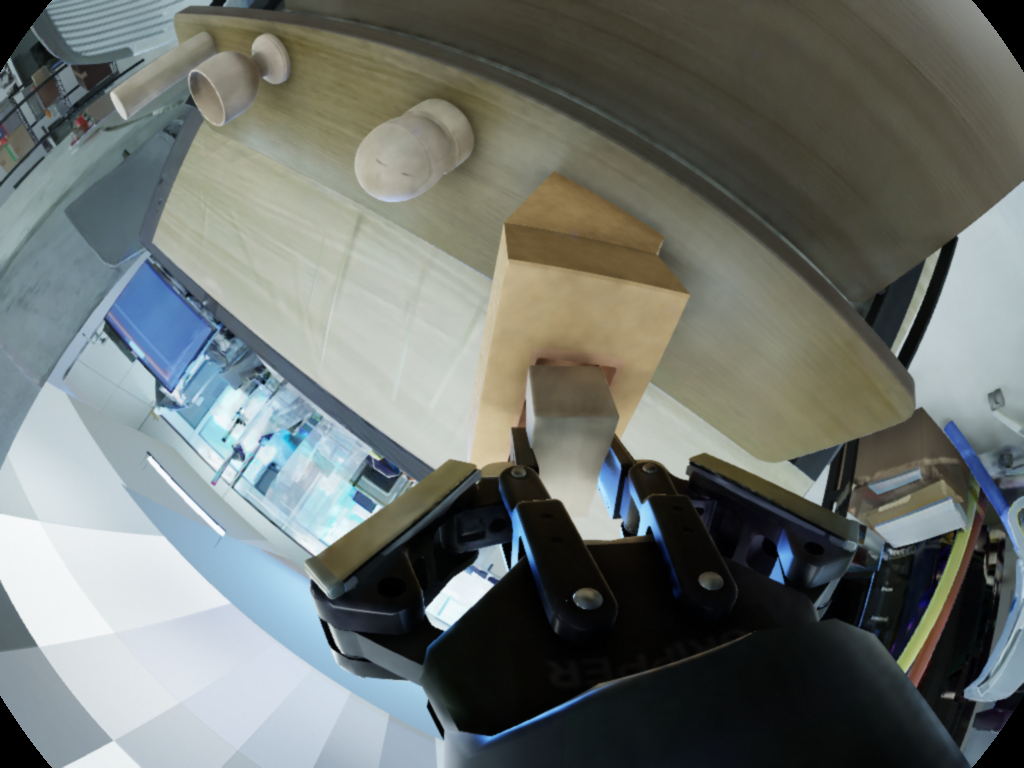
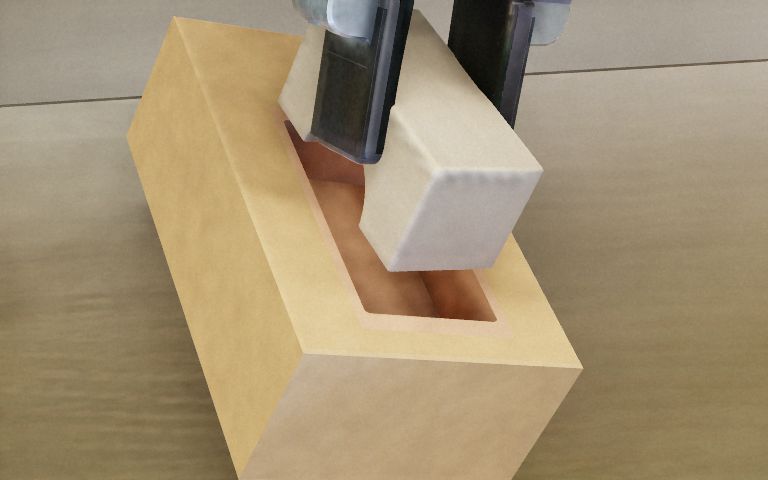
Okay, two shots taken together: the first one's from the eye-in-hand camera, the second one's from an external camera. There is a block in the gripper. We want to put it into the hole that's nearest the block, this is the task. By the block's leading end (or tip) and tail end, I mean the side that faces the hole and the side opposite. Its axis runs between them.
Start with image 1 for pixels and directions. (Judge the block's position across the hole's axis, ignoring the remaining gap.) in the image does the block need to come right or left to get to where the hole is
right

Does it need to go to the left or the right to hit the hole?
right

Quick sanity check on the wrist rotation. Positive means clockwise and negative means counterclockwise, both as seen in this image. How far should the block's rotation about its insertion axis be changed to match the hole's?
7.5°

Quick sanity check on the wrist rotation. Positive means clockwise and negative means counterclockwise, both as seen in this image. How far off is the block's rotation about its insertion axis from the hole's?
-7.5°

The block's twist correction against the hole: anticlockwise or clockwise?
The twist correction is clockwise.

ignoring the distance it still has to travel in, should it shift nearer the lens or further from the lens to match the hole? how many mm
further from the lens, 5.1 mm

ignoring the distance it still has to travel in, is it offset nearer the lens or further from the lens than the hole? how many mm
nearer the lens, 5.1 mm

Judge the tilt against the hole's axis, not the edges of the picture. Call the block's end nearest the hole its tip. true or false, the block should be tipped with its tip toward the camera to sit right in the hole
true

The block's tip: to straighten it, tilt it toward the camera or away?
Toward, by 2.1°.

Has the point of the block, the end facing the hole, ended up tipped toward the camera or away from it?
Away from it
